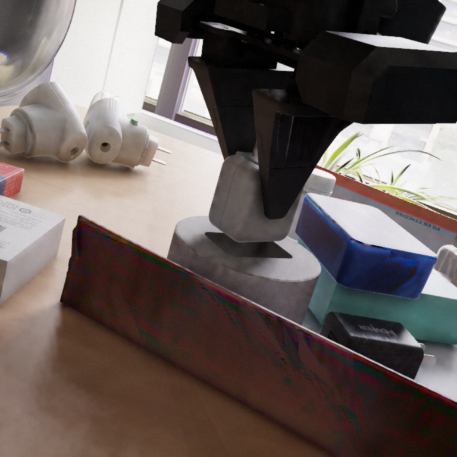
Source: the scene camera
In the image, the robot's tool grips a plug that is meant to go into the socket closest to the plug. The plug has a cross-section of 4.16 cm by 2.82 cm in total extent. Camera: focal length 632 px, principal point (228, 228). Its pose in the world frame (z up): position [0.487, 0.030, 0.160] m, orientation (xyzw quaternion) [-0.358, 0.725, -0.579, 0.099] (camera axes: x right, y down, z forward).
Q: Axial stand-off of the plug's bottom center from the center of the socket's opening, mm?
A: 3.4 mm
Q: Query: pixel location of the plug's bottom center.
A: (246, 233)
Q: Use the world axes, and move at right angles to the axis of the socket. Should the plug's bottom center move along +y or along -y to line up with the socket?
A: +y
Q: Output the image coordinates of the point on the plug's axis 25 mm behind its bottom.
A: (258, 191)
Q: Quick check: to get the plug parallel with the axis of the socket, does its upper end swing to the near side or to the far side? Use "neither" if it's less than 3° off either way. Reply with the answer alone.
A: neither
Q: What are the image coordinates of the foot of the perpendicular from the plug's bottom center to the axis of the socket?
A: (250, 239)
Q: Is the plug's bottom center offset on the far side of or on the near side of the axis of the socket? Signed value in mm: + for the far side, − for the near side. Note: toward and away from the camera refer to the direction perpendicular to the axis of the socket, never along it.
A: +7.5
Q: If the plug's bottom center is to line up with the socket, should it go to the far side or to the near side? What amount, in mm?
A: near side, 7.5 mm
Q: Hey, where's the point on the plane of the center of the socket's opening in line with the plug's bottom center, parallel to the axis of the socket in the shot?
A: (244, 239)
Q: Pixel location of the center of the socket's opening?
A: (248, 245)
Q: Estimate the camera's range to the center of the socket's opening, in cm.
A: 34.4 cm
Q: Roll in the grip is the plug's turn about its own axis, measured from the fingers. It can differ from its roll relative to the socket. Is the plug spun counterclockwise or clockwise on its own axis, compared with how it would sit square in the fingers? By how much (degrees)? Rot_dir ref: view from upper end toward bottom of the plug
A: counterclockwise, 8°
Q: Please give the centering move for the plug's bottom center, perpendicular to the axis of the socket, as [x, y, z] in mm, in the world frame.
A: [-6.9, 4.4, 0.0]
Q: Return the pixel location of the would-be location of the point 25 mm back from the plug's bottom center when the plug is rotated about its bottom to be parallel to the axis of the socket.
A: (259, 191)
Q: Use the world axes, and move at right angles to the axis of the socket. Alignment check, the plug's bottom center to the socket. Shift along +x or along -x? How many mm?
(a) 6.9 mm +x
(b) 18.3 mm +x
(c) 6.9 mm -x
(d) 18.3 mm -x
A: c
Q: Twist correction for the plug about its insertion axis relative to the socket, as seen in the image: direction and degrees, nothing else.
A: clockwise 7°
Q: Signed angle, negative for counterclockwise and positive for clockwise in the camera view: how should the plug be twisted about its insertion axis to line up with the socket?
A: 7°
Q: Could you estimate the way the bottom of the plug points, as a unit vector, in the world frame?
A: [0.00, -0.01, -1.00]
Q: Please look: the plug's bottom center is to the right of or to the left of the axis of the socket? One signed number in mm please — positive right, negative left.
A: -3.3
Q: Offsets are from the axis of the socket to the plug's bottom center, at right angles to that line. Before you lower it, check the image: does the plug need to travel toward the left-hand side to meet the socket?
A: No
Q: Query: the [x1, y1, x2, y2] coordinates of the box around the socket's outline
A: [201, 231, 296, 258]
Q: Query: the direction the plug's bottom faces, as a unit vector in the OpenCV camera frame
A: [-0.27, 0.91, 0.32]
